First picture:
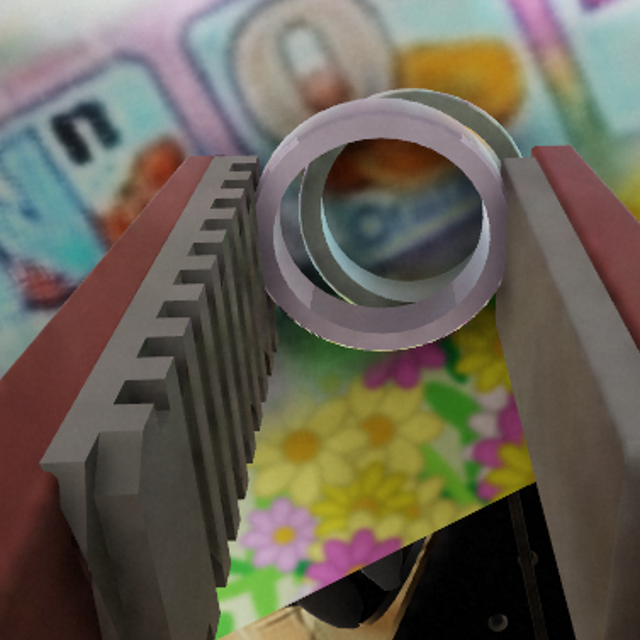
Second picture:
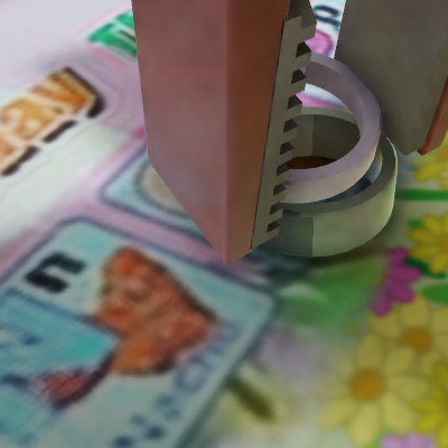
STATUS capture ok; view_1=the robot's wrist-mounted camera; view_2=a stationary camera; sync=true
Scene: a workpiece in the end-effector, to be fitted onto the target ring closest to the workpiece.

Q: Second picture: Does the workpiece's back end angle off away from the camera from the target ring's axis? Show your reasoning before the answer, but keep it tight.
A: If it were straight, the workpiece would be seen about 51° from end-on
It's seen about 39° from end-on
Its back end leans 51 - 39 = 12° towards the camera, so its leading end points away from the camera
=> No
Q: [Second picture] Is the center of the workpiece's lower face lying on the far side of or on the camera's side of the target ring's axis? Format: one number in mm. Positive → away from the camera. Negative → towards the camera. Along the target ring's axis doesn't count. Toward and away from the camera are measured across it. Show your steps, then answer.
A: Leading end at (290, 133), target ring at (313, 156)
Gap along the axis ≈ 5.9 mm
Pushed straight on, it lands at (289, 165)
Its miss has a component of 10.0 px towards the camera
Scale that way ≈ 4.54 px/mm
Offset = 10.0 / 4.54 = 2.2 mm
=> -2.2
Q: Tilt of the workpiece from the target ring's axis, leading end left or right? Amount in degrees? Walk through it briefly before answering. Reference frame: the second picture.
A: Leading end at (290, 133)
10 mm back along its center line: (298, 85)
If it were straight, that would be at (292, 74)
The difference has a component of 6.6 px right
At about 7.7 px/mm, that's 6.6 / 7.7 = 0.9 mm
Its back end leans asin(0.9 / 10) = 5° that way, so its leading end points left
=> 5 degrees left
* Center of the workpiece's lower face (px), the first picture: (381, 219)
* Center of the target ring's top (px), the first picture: (417, 210)
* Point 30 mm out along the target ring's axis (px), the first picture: (464, 291)
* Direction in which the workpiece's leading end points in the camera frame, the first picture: [-0.02, -0.43, 0.90]
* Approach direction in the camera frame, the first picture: [-0.08, -0.22, 0.97]
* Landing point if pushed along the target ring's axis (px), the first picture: (378, 209)
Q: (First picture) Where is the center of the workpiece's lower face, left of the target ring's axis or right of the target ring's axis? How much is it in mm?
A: 4.0 mm left
